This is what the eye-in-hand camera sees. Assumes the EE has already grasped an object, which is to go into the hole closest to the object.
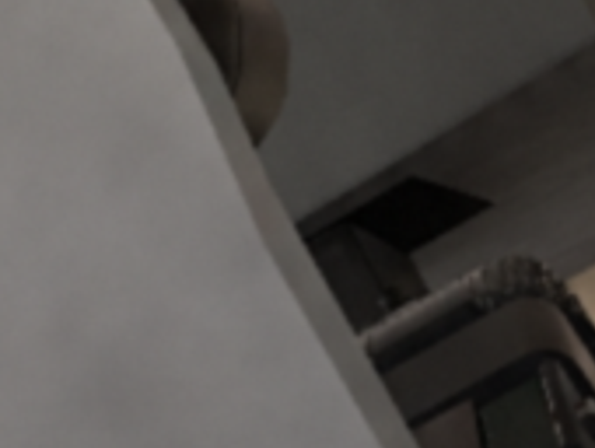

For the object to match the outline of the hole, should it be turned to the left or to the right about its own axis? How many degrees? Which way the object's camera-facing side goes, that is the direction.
left, 7.7°
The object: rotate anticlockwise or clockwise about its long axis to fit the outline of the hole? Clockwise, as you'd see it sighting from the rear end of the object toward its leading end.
anticlockwise
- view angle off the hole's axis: 75.0°
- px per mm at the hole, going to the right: 8.5
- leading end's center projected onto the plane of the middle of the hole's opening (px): [291, 285]
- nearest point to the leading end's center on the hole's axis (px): [364, 246]
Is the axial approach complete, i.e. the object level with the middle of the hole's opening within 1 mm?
yes
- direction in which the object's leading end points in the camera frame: [-0.40, -0.87, 0.27]
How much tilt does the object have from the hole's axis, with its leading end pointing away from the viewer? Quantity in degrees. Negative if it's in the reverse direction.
-0.1
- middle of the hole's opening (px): [364, 245]
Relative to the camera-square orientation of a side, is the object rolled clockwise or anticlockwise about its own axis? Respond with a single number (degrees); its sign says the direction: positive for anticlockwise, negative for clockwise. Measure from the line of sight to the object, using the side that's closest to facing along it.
13.9
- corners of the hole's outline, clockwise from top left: [220, 290], [411, 175], [497, 203], [325, 303]
